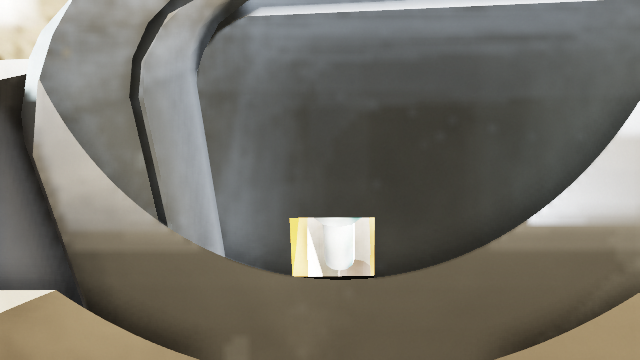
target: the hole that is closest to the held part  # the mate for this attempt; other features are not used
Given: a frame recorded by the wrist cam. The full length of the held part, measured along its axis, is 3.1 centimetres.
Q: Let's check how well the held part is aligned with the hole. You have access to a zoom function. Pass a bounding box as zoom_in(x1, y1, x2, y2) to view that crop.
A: zoom_in(290, 200, 410, 320)
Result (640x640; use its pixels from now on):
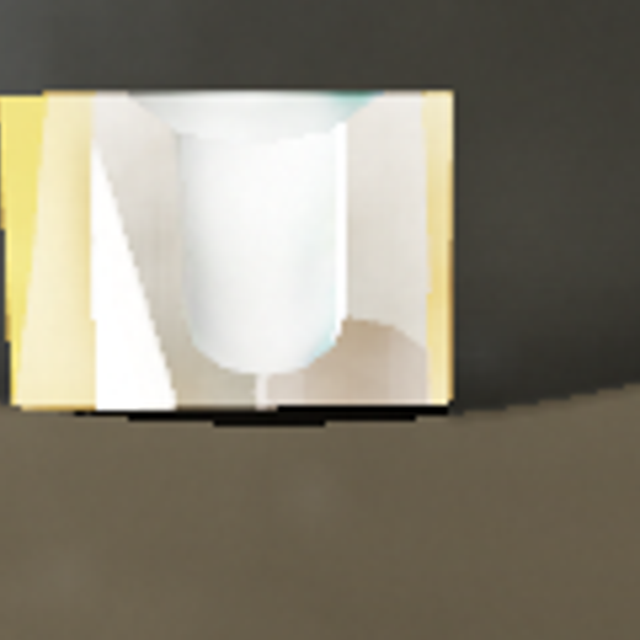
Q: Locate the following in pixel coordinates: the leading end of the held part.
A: [263, 313]
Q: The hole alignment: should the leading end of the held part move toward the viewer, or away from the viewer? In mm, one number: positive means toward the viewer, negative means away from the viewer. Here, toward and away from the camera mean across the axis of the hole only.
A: 5.0
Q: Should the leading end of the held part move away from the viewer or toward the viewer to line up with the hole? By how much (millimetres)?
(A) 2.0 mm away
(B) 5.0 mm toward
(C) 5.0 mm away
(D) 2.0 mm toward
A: B
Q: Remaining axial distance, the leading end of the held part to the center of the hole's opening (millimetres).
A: 2.1 mm
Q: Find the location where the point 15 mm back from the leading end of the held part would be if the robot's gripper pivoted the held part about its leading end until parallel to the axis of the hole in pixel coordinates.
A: [254, 159]
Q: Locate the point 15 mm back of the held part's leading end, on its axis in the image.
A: [258, 153]
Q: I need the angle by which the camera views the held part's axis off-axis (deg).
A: 43 deg
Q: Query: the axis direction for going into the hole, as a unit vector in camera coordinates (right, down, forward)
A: [0.07, 0.78, 0.62]
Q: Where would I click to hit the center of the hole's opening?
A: [348, 389]
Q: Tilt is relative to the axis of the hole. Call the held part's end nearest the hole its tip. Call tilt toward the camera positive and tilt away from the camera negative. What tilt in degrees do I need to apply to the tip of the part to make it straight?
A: -2°
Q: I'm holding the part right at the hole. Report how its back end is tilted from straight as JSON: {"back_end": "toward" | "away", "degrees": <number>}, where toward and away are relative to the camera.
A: {"back_end": "away", "degrees": 2}
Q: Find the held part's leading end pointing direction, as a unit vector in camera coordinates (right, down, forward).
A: [0.05, 0.81, 0.59]
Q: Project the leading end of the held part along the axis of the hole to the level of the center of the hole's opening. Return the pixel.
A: [265, 334]
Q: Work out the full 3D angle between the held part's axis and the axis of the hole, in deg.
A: 3 deg
